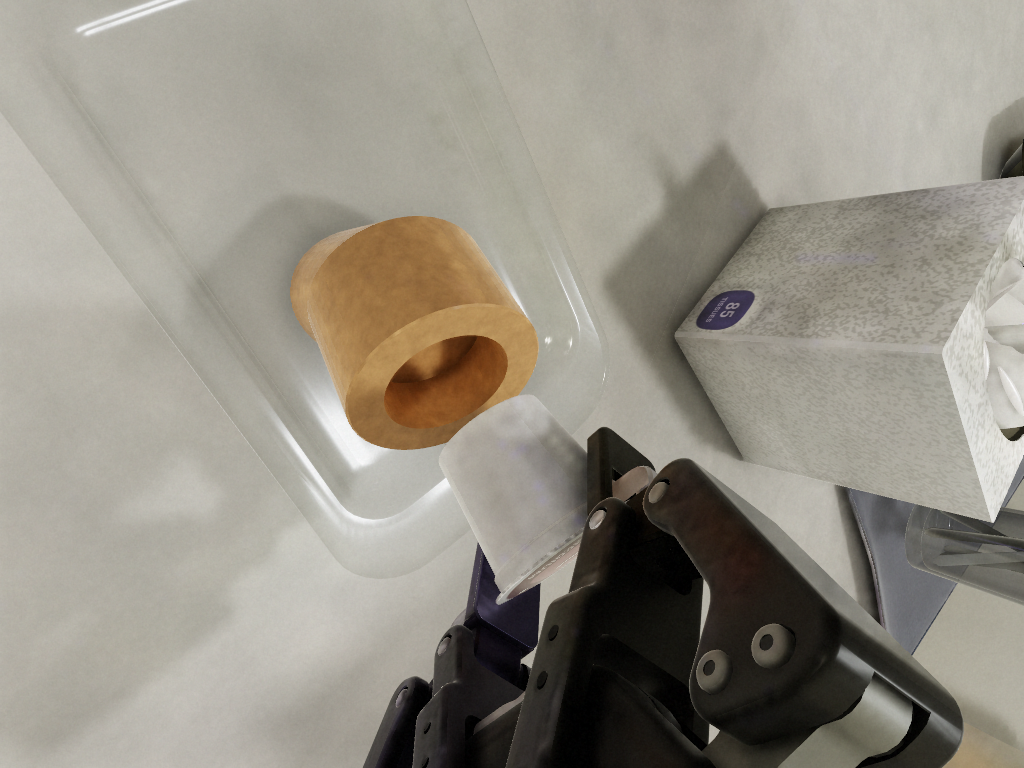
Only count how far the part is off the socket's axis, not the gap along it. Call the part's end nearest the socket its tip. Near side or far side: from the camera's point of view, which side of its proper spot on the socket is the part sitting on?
Far side
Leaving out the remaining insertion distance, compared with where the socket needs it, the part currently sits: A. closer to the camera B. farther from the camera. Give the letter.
B
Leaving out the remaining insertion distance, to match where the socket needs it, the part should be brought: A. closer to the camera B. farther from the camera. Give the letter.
A
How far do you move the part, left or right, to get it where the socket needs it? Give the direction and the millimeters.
4.1 mm left
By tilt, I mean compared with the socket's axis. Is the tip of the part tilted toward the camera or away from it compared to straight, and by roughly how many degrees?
Toward the camera, 12°
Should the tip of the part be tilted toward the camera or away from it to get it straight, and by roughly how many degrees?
Away from the camera, 12°
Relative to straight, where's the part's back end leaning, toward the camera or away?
It's leaning away from the camera.
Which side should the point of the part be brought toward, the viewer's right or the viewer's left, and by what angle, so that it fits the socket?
The viewer's right, 6°
